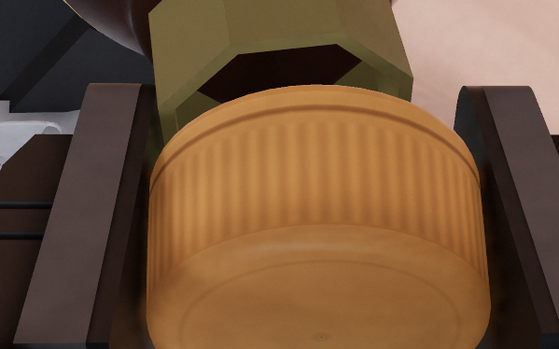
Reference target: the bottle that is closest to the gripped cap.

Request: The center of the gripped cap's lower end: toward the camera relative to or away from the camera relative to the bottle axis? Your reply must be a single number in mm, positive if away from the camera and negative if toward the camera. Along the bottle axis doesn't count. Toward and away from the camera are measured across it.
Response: 2.6
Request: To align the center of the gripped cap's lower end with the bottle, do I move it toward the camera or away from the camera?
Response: toward
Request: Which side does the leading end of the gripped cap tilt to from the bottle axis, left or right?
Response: right
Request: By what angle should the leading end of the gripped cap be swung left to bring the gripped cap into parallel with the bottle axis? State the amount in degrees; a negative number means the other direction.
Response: 8.3
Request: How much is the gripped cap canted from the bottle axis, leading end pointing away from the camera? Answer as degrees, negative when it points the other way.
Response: 0.9
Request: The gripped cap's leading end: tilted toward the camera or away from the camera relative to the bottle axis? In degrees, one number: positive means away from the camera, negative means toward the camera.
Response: 0.9
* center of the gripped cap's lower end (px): (316, 189)
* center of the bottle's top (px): (289, 128)
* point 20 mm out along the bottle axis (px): (324, 299)
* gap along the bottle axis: 6.1 mm
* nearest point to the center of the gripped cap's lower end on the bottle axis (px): (299, 176)
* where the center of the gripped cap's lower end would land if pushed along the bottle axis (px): (305, 142)
